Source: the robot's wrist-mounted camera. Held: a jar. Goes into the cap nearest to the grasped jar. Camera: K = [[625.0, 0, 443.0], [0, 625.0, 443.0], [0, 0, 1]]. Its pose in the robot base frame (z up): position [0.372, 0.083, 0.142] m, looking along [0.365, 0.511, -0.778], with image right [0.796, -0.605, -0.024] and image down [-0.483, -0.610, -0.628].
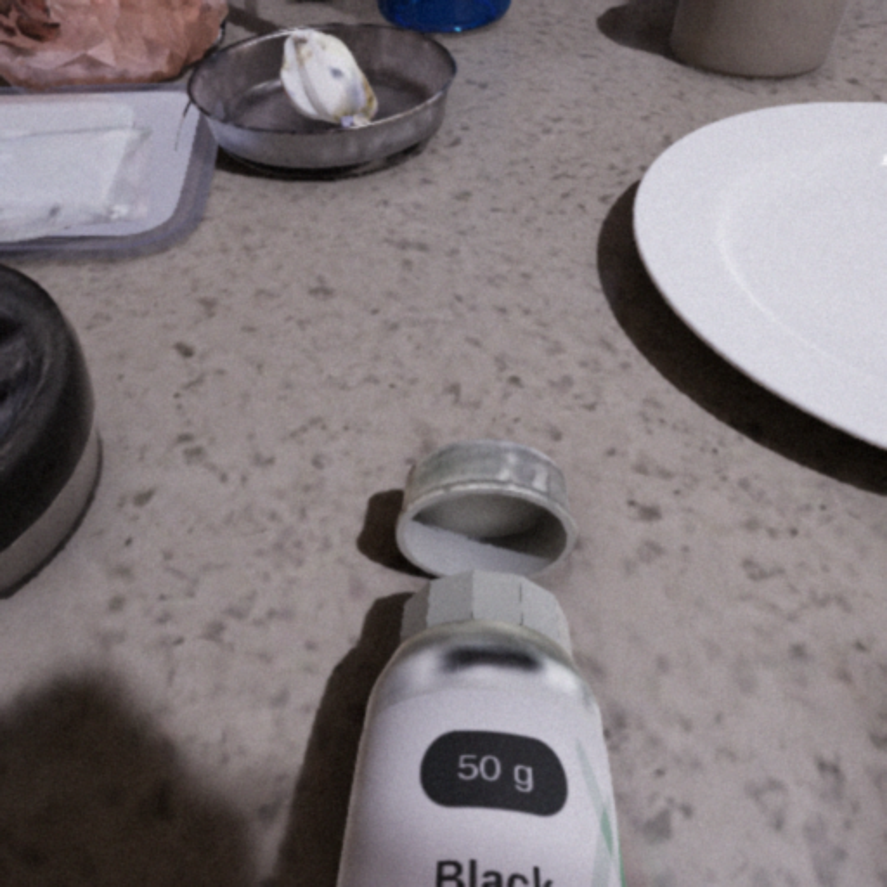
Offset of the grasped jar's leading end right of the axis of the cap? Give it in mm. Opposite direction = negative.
-0.4
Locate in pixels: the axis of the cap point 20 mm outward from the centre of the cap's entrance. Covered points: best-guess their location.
(485, 619)
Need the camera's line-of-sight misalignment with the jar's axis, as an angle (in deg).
53°
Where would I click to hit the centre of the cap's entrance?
(484, 540)
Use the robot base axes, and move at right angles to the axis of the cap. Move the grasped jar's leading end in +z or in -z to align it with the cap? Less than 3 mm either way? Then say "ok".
+z
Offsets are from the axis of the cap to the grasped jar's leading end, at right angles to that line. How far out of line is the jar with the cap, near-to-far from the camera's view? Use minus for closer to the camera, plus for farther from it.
+5.1 mm
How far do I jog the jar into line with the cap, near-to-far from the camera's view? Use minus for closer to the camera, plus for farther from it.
-5.1 mm
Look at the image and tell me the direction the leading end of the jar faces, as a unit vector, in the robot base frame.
[0.62, 0.74, -0.25]
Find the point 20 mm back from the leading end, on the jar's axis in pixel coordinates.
(483, 711)
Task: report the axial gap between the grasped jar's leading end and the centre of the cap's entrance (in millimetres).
19.2 mm
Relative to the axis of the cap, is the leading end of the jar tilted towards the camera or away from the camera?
Away
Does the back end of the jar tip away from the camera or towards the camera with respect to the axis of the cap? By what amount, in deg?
Towards, 12°
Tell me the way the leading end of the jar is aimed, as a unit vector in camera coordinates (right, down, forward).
[0.05, -0.59, 0.80]
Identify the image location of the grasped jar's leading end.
(483, 626)
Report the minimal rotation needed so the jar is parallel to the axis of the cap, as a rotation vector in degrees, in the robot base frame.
[9, -7, 1]
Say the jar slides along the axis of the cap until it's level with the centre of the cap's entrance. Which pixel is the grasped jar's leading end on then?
(483, 552)
